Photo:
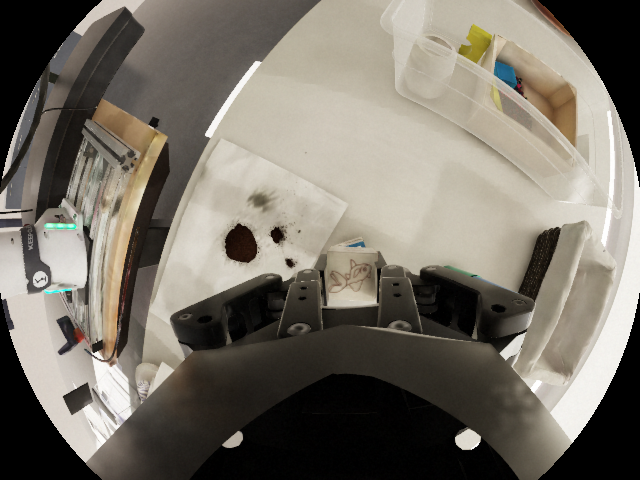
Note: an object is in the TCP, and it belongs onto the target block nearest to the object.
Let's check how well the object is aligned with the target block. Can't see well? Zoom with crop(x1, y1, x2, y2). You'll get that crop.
crop(290, 210, 390, 310)
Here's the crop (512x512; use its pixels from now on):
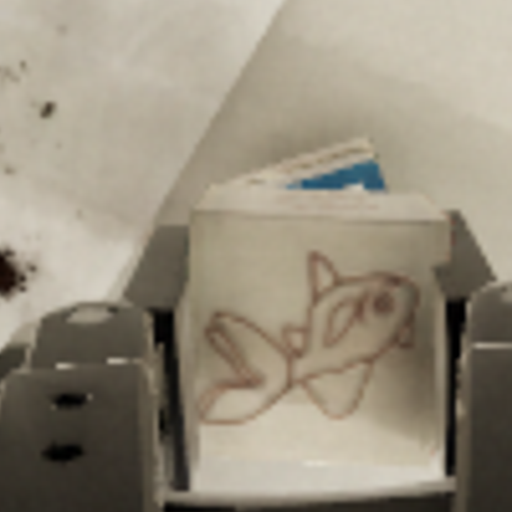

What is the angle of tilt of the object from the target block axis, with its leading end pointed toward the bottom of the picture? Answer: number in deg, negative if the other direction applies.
-1

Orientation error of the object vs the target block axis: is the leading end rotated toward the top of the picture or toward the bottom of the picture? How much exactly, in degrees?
Up, 1°

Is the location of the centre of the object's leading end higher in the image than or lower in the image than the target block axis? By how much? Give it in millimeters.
Higher, 0.2 mm

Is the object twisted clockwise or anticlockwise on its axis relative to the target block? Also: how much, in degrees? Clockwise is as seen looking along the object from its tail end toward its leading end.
Clockwise, 20°

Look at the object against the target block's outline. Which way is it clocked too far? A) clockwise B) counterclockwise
A

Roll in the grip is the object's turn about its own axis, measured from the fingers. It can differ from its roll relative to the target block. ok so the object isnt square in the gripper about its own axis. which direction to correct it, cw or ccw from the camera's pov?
ccw

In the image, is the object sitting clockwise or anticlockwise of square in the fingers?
clockwise

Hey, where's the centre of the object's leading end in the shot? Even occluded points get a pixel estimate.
(313, 293)

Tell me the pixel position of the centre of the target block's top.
(313, 274)

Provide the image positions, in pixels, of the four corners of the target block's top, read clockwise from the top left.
(193, 213), (378, 156), (430, 334), (248, 388)

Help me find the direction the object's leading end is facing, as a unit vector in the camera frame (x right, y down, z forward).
[0.13, -0.08, 0.99]

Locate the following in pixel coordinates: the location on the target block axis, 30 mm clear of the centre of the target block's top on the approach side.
(313, 311)

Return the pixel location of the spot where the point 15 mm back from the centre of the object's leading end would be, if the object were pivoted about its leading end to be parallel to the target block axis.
(313, 314)

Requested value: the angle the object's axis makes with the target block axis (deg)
1°
